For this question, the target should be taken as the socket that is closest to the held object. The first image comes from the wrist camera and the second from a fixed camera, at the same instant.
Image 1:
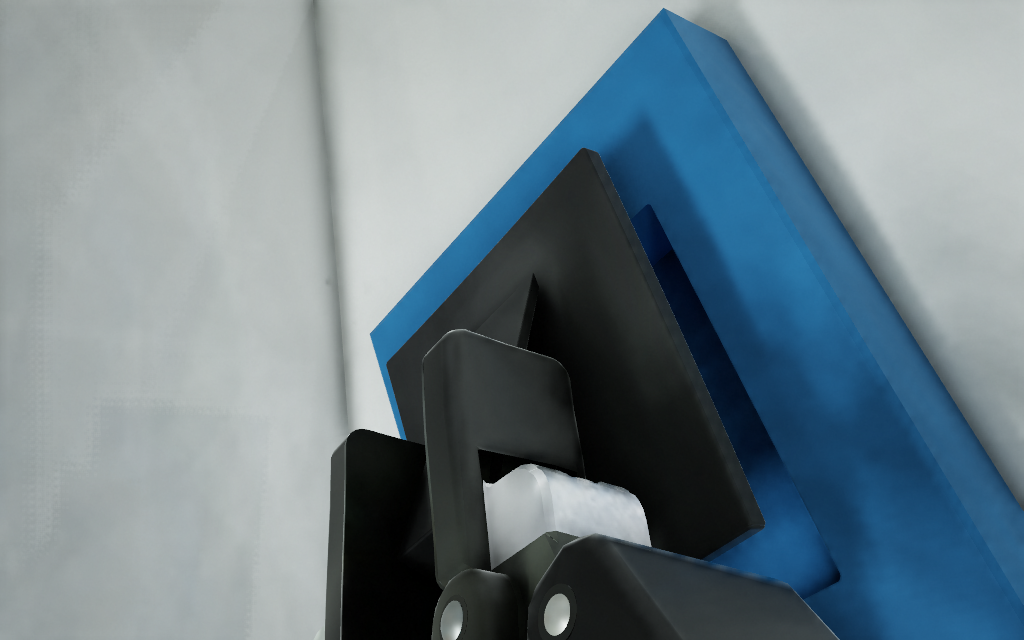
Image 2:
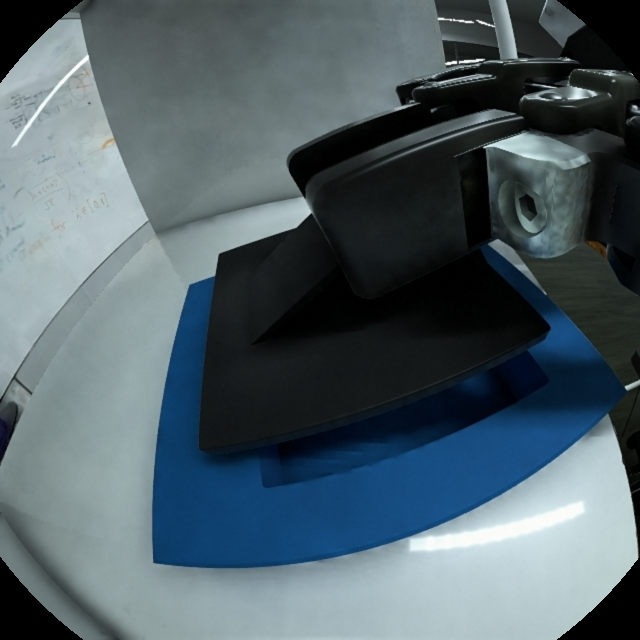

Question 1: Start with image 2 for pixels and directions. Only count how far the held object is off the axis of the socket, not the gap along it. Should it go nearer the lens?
Yes

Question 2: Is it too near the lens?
No

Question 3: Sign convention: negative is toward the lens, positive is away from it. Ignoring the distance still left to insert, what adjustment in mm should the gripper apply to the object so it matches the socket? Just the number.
-1.9

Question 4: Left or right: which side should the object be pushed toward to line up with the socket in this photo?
right

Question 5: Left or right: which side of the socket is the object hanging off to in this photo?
left

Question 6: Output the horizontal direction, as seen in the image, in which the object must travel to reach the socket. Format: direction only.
right

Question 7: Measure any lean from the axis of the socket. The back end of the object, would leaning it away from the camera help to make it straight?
Yes

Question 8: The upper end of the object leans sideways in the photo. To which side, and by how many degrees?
Left, 2°

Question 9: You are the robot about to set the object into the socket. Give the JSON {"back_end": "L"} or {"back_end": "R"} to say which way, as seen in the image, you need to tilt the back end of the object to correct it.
{"back_end": "R"}

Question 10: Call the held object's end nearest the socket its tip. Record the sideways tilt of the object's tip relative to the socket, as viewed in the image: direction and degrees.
Right, 2°
